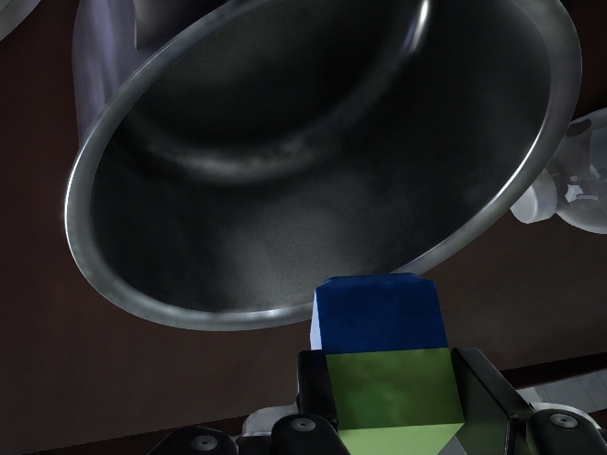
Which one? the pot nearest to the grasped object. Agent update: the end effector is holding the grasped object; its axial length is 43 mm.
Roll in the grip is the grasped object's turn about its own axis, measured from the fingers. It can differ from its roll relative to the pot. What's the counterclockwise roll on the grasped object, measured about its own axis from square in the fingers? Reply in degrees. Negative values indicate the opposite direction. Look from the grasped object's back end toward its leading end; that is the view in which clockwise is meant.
+1.0
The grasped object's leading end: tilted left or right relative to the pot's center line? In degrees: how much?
13.3° right
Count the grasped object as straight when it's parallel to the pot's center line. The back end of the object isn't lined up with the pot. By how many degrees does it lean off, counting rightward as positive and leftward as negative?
-13.3°
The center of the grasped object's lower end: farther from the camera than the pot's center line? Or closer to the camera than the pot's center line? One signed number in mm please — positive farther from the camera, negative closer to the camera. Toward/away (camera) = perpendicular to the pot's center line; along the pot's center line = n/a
+11
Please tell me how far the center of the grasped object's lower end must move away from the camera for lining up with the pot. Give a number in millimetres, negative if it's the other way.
-11
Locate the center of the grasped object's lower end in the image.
[365, 296]
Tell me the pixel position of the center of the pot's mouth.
[327, 192]
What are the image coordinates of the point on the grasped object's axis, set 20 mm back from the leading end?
[375, 360]
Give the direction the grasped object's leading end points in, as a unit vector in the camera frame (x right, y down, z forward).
[-0.05, -0.86, 0.50]
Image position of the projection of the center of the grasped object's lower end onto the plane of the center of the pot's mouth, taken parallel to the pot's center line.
[329, 213]
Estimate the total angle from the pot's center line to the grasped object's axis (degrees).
13.5
